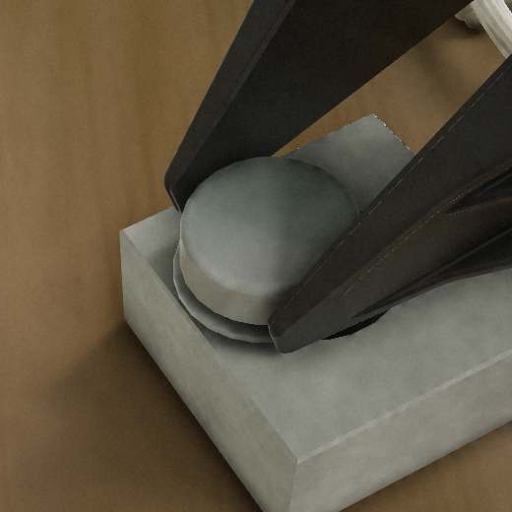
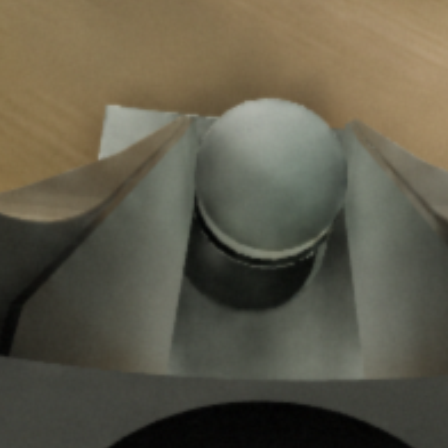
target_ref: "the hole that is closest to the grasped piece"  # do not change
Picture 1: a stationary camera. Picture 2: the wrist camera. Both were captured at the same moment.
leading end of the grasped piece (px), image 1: (263, 269)
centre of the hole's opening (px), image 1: (310, 267)
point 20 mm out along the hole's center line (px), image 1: (322, 188)
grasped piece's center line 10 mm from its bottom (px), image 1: (268, 234)
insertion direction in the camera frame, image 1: [0.11, 0.55, 0.83]
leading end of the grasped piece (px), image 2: (266, 191)
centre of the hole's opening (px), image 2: (250, 232)
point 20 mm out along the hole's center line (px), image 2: (266, 211)
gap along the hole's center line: 2.2 mm
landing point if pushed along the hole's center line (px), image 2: (264, 194)
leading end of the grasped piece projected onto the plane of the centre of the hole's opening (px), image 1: (262, 277)
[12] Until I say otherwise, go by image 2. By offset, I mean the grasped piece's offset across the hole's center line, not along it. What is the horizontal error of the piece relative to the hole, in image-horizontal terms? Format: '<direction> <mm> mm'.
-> right 2.7 mm
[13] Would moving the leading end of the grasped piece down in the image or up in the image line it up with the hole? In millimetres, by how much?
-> down, 7.9 mm
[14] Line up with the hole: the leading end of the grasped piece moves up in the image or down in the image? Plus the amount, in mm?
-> down, 7.9 mm
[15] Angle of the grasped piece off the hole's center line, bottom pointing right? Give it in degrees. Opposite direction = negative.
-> 3
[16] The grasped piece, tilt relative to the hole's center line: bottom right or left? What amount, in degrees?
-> right, 3°
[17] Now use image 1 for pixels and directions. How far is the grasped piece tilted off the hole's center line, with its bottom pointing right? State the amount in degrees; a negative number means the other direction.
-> -1
